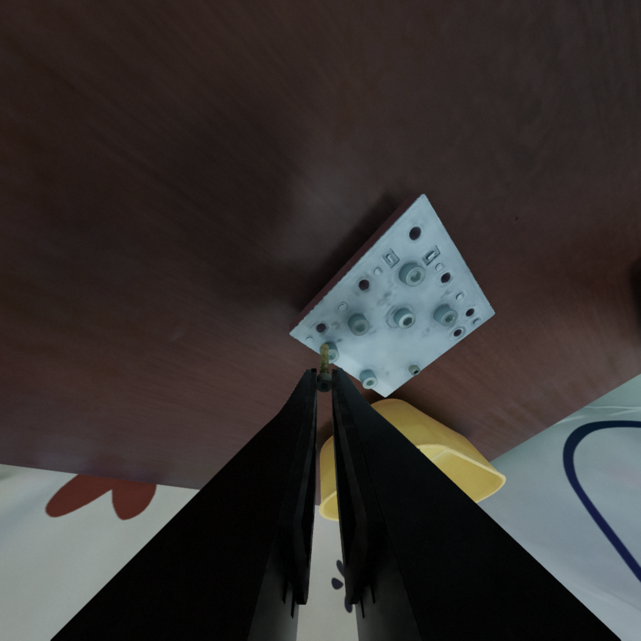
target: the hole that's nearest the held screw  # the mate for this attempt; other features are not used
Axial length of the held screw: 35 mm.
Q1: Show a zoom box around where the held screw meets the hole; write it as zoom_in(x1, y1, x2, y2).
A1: zoom_in(290, 290, 390, 390)
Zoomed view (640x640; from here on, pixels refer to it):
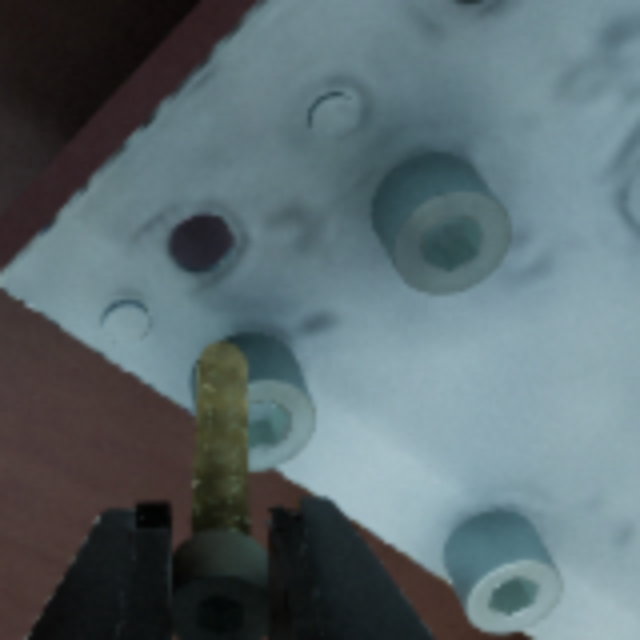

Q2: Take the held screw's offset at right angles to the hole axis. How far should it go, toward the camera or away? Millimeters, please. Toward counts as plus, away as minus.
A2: +7 mm

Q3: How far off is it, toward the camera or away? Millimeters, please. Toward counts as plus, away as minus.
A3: -7 mm

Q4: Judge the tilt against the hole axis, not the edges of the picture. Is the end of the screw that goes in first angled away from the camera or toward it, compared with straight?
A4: away

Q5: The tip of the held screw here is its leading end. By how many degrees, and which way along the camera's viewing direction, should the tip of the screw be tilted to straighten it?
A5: 5° toward the camera

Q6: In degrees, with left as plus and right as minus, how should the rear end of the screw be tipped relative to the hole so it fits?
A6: -9°

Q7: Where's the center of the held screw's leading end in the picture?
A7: (222, 356)

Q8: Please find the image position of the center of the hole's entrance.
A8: (201, 243)

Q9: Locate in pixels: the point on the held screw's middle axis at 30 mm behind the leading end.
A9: (220, 568)

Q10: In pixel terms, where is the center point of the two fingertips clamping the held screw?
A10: (220, 568)

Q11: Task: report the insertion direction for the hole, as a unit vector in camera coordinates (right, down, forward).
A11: [-0.15, -0.48, 0.86]

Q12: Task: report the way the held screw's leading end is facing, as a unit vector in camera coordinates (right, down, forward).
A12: [0.02, -0.44, 0.90]

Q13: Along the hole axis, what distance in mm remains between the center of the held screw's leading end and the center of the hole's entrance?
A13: 10 mm

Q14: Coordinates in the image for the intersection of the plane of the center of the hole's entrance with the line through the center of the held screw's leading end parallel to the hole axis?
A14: (205, 298)

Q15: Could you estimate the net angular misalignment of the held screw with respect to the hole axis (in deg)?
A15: 11°
